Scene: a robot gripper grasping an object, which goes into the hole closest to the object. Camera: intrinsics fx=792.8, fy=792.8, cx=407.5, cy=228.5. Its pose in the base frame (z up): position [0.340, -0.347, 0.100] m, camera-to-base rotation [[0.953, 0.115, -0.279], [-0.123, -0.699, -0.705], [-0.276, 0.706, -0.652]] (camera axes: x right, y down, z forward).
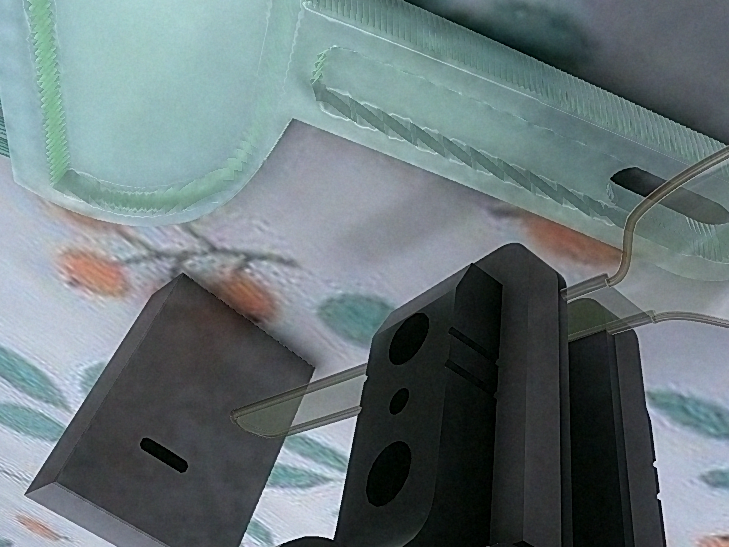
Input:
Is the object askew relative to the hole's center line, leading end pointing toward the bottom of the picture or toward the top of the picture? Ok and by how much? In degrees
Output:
1 degree up
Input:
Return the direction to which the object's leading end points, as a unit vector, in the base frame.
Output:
[-0.77, -0.64, -0.01]
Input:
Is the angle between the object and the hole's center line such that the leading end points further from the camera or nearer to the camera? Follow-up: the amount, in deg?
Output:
0 degrees
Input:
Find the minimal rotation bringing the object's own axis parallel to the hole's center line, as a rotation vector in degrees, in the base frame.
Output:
[-1, 1, 0]
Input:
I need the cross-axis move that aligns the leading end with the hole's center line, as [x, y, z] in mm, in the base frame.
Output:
[-1.1, 1.3, 0.6]
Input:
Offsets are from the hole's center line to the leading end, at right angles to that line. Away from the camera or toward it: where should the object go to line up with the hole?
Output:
Toward it
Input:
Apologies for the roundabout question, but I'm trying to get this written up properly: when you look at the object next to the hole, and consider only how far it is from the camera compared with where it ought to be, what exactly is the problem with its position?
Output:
It's too far from the camera
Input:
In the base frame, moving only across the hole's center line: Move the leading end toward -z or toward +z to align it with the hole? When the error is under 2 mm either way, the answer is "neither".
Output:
neither
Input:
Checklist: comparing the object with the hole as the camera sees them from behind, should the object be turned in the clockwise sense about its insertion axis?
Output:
Yes
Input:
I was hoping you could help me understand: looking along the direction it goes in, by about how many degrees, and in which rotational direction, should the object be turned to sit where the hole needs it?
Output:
6° clockwise
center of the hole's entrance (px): (164, 455)
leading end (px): (244, 428)
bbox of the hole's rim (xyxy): [140, 437, 187, 472]
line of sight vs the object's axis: 31 degrees
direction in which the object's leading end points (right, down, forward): [-0.65, 0.35, 0.68]
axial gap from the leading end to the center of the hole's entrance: 30.3 mm
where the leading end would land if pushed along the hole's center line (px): (172, 456)
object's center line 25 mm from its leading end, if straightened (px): (321, 398)
